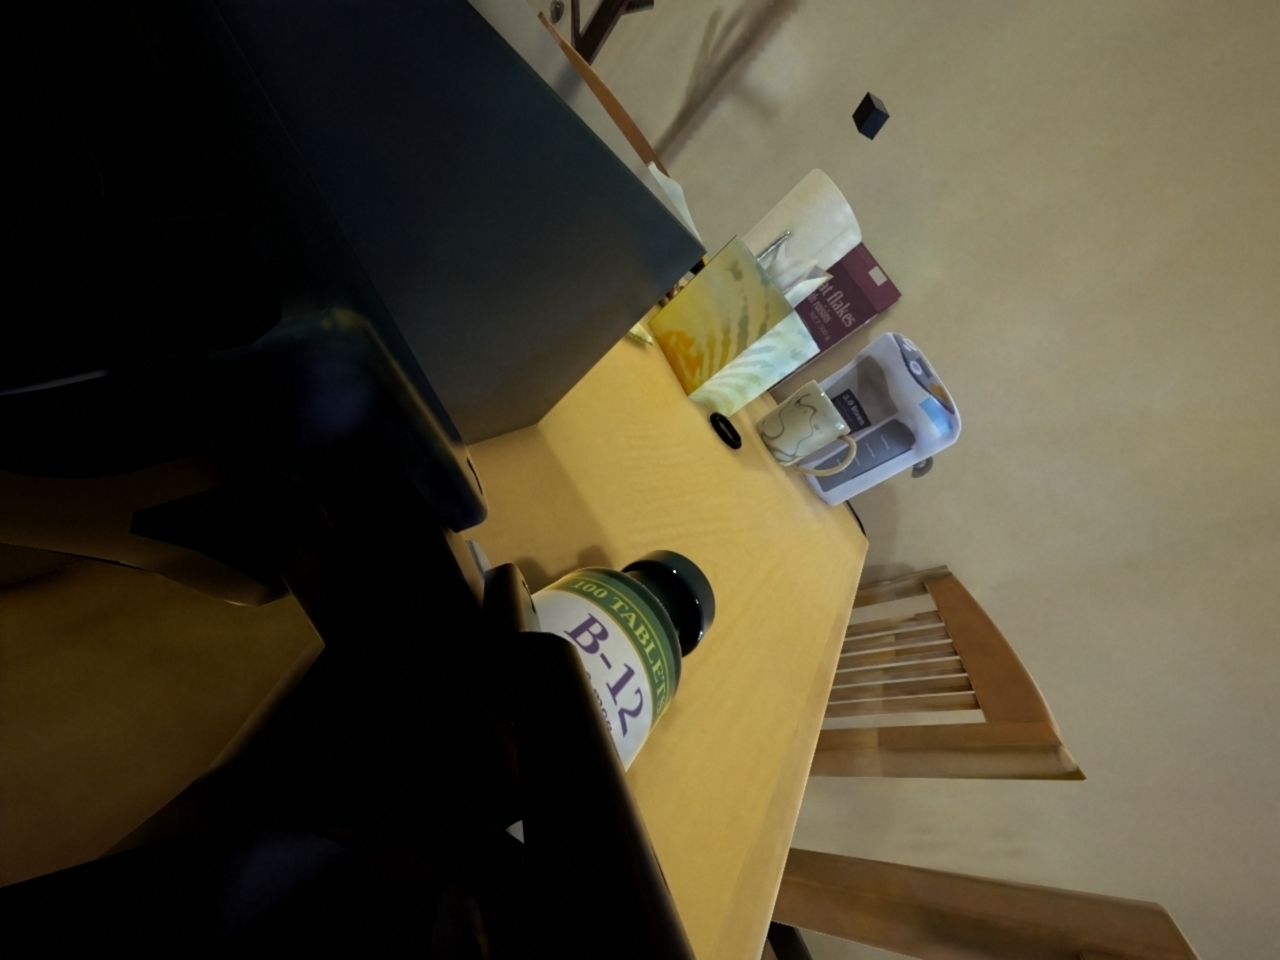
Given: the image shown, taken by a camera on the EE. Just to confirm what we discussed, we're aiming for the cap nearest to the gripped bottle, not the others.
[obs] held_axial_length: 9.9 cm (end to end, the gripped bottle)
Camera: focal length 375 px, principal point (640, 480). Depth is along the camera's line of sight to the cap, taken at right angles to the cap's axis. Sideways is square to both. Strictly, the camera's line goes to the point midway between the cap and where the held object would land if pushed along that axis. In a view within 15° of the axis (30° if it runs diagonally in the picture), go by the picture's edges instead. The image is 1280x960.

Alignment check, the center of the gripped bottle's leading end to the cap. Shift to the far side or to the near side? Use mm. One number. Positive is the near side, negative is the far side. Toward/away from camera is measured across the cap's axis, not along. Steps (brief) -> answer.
Leading end at (644, 610), cap at (652, 611)
Gap along the axis ≈ 1.1 mm
Pushed straight in, it lands at (645, 608)
Its miss has a component of 3.6 px to the far side
Scale that way ≈ 2.12 px/mm
Offset = 3.6 / 2.12 = 1.7 mm
So: 1.7
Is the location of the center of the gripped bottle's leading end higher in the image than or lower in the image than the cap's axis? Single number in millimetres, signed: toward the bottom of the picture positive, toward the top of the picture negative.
-2.5
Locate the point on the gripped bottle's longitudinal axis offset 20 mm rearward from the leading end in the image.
(615, 636)
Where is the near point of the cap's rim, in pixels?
(678, 588)
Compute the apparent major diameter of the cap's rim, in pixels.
87 px
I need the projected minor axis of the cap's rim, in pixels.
66 px
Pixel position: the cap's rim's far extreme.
(629, 633)
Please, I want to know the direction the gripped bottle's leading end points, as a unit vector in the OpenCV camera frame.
[0.48, -0.13, 0.87]
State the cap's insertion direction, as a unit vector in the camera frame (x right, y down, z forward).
[0.49, -0.13, 0.86]
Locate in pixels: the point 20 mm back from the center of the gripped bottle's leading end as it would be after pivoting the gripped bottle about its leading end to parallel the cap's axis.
(614, 636)
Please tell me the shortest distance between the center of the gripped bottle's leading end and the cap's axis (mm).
3.0 mm
